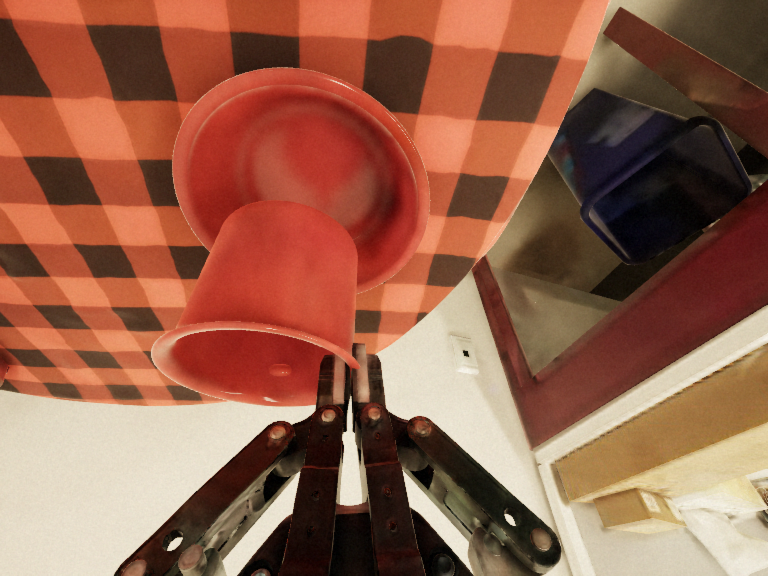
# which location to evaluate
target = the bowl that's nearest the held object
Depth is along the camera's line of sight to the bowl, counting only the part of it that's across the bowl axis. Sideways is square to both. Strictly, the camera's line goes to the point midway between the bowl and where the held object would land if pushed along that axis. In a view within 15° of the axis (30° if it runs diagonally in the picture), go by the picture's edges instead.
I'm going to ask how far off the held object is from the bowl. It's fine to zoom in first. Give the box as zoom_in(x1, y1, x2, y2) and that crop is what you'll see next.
zoom_in(50, 0, 490, 440)
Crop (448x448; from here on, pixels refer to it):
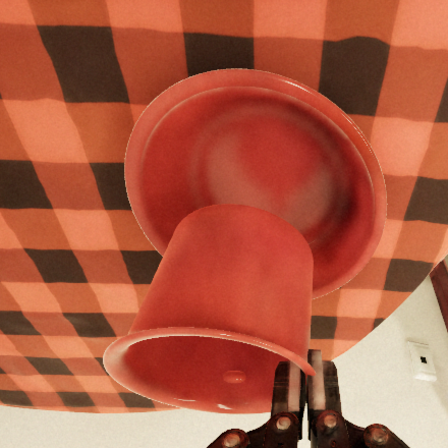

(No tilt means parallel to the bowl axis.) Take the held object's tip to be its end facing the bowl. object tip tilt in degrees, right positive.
-2

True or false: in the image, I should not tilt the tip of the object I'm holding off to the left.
True

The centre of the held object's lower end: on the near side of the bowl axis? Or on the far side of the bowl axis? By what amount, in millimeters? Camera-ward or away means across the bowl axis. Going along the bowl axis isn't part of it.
8.7 mm to the far side

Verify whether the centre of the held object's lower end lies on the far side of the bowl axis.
Yes

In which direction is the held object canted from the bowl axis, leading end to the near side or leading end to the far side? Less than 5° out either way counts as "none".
Near side

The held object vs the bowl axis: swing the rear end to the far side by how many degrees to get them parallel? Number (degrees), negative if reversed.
-9
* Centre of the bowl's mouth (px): (261, 217)
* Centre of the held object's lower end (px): (246, 255)
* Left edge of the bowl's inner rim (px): (132, 175)
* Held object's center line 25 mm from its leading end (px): (239, 288)
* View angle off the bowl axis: 33°
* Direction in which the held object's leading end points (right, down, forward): [0.00, -0.80, 0.60]
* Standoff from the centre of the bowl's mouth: 30.6 mm
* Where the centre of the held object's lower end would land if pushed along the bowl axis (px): (254, 227)
